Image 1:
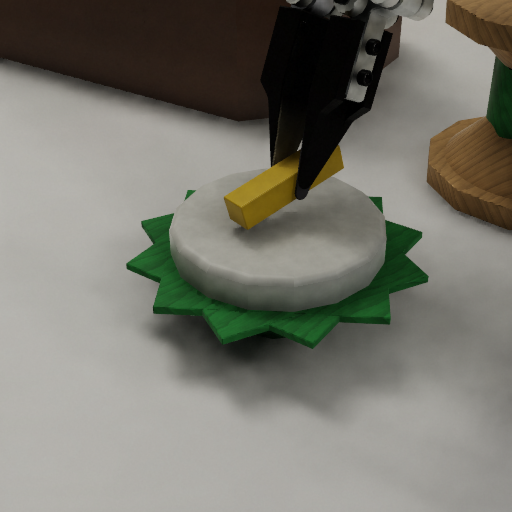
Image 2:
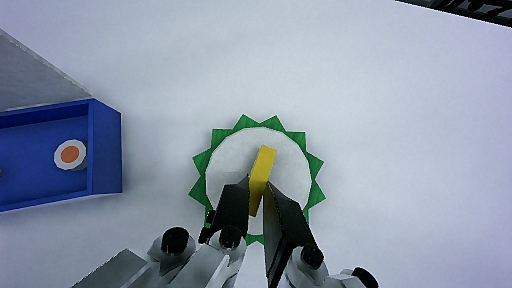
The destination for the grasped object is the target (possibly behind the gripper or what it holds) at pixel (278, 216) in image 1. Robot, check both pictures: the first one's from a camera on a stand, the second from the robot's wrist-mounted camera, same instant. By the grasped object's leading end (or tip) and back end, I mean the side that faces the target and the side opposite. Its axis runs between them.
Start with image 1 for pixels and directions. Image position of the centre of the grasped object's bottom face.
[288, 193]
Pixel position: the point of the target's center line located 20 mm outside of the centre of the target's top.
[278, 166]
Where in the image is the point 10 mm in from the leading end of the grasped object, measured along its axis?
[282, 170]
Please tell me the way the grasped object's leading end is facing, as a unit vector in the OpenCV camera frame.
[0.23, 0.76, 0.60]
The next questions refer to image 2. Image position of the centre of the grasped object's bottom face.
[256, 181]
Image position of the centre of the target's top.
[258, 176]
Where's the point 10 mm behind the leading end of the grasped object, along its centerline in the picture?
[259, 177]
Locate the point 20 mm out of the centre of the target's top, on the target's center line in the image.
[260, 175]
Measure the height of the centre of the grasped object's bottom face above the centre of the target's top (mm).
8
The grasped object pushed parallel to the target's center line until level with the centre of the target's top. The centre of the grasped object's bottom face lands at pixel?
[255, 181]
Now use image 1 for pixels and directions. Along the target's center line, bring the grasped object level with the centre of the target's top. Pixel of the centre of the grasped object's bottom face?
[287, 214]
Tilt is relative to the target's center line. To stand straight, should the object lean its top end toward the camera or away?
away
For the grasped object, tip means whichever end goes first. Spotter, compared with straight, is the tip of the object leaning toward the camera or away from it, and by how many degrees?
Away from the camera, 5°
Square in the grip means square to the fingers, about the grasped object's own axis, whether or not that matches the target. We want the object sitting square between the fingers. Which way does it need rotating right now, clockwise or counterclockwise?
It needs rotating counterclockwise, by 8°.
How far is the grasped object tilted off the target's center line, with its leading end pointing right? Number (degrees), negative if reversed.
13
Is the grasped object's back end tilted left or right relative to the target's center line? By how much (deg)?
13° left
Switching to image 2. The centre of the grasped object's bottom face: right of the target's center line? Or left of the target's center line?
left
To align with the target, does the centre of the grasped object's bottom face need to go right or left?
right
